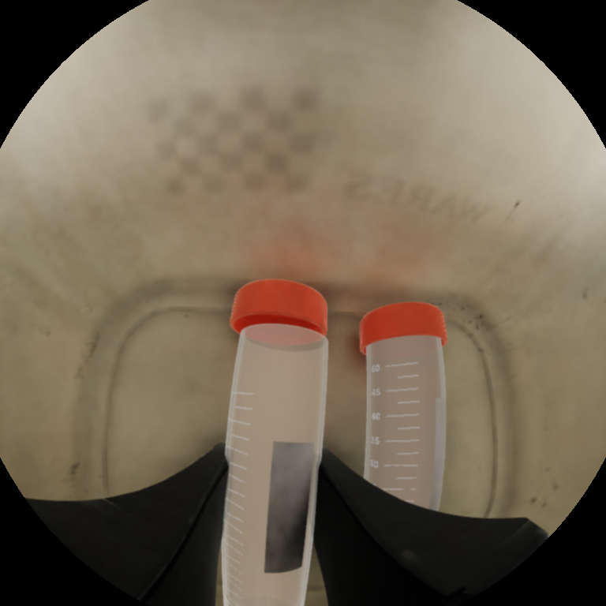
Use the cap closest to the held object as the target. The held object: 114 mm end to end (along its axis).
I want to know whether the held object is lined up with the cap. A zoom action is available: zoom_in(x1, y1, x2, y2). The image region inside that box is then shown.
zoom_in(90, 236, 460, 606)
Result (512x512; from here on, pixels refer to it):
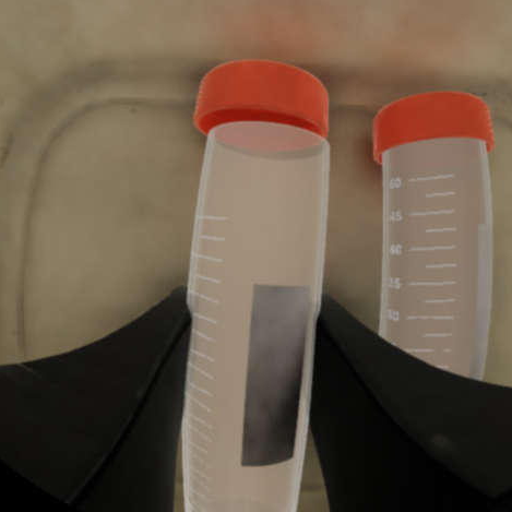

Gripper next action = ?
Move the held object 2 mm left and 3 mm to the far side. Then push it straight in.
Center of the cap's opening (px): x=260, y=132
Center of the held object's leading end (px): x=268, y=144
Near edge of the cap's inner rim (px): x=261, y=108
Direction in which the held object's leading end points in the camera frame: [0.07, -0.89, 0.46]
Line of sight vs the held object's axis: 72°
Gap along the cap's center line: 4 mm
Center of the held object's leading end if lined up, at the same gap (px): x=258, y=147
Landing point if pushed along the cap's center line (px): x=270, y=129
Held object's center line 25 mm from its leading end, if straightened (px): x=260, y=247
